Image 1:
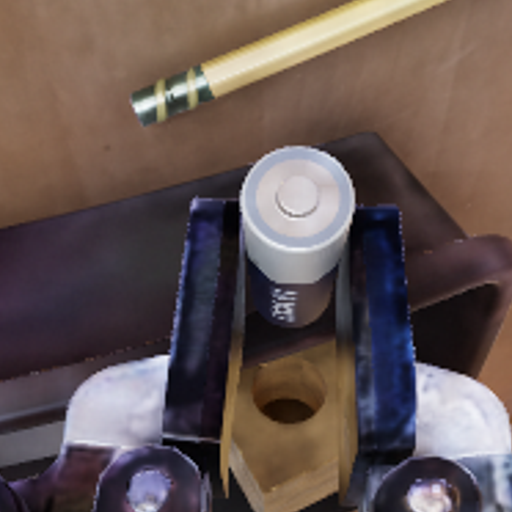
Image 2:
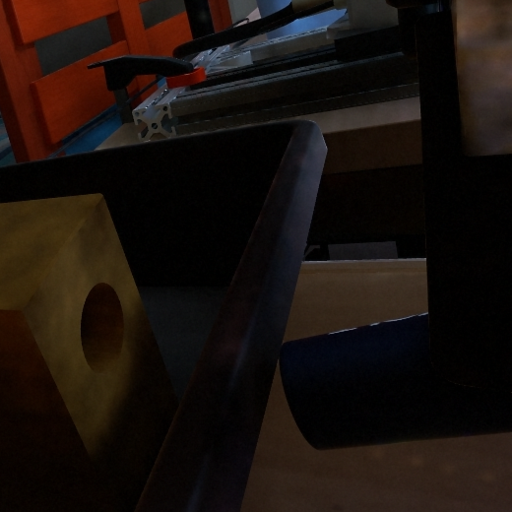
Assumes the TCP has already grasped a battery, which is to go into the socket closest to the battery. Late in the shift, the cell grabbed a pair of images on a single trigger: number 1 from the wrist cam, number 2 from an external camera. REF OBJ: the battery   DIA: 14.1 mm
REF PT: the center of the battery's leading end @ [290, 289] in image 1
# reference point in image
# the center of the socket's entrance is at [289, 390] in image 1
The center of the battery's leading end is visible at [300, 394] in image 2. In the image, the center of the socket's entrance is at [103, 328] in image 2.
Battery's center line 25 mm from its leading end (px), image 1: [294, 251]
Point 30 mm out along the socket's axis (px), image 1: [293, 324]
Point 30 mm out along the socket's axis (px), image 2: [303, 339]
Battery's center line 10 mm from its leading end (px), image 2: [382, 382]
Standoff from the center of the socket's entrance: 28.8 mm
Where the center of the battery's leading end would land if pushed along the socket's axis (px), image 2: [109, 373]
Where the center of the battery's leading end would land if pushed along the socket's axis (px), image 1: [287, 356]
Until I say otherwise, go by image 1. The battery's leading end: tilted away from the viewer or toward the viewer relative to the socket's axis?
Away
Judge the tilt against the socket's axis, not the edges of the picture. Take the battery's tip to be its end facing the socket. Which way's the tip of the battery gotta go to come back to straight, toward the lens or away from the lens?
Toward
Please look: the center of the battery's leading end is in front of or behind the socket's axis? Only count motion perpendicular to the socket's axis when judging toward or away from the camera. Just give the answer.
Behind
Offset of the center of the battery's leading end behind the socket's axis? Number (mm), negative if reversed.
+7.6
